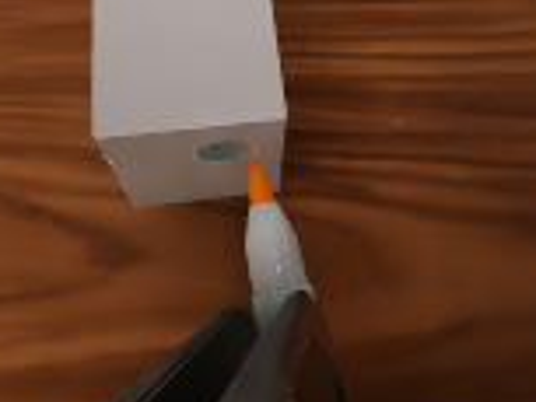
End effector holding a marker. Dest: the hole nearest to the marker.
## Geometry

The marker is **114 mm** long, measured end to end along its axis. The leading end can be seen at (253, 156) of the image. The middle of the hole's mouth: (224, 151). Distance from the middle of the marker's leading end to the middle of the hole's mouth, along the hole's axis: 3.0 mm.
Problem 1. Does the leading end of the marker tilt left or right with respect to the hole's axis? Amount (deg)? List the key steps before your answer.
Leading end at (253, 156)
20 mm back along its center line: (274, 259)
If it were straight, that would be at (264, 259)
The difference has a component of 10.4 px right
At about 5.37 px/mm, that's 10.4 / 5.37 = 1.9 mm
Its back end leans asin(1.9 / 20) = 5° that way, so its leading end points left
So: Left, 5 degrees
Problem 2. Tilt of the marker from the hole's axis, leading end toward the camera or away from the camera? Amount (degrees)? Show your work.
If it were straight, the marker would be seen about 71° from end-on
It's seen about 85° from end-on
Its back end leans 85 - 71 = 14° away from the camera, so its leading end points toward the camera
So: Toward, 14 degrees
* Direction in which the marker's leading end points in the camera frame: [-0.22, -0.95, 0.22]
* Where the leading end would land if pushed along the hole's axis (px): (251, 142)
